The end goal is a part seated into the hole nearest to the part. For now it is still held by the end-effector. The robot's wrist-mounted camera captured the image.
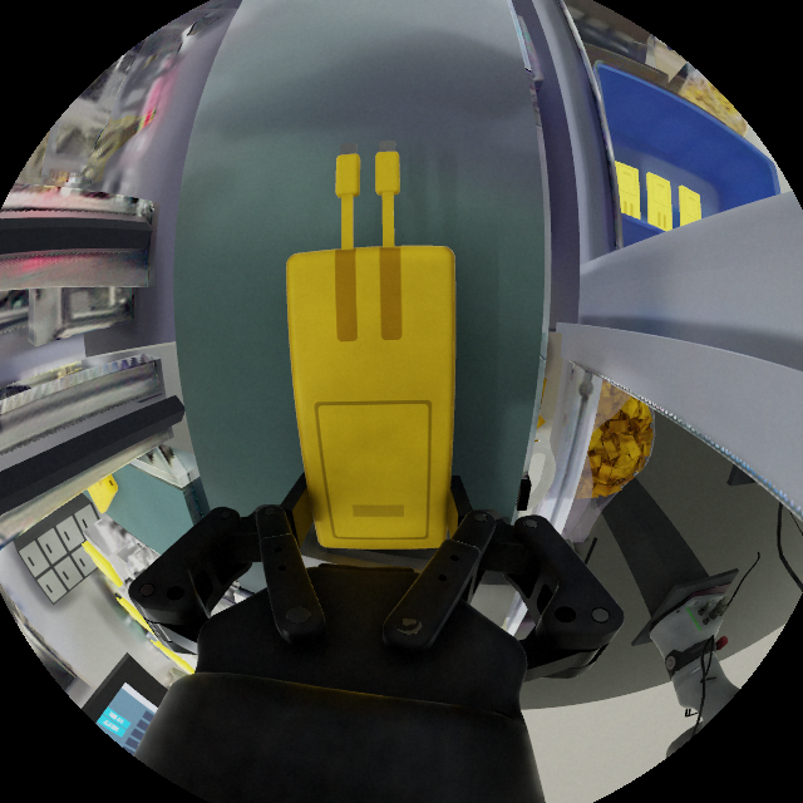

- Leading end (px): [382, 542]
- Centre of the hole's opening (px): [382, 548]
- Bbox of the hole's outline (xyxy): [312, 525, 453, 572]
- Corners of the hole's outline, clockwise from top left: [328, 525], [453, 543], [449, 572], [312, 549]
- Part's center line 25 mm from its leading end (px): [379, 505]
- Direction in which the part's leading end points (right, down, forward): [0.02, 0.96, 0.28]
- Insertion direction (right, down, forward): [0.01, 0.96, 0.28]
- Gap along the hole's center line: 1.4 mm
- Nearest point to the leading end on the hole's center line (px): [382, 546]
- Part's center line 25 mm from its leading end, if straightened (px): [380, 505]
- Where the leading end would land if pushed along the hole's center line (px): [382, 544]
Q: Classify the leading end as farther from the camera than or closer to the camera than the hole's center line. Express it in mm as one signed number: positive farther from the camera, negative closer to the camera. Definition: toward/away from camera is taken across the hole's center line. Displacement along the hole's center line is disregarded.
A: 3.7
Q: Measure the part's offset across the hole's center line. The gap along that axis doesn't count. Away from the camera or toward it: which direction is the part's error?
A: Away from the camera.
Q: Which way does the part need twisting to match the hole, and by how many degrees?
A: Clockwise, 12°
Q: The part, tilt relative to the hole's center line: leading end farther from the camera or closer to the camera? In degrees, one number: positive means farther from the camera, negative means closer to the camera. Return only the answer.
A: 0
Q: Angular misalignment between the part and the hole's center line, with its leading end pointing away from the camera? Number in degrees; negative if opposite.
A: 0
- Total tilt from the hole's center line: 1°
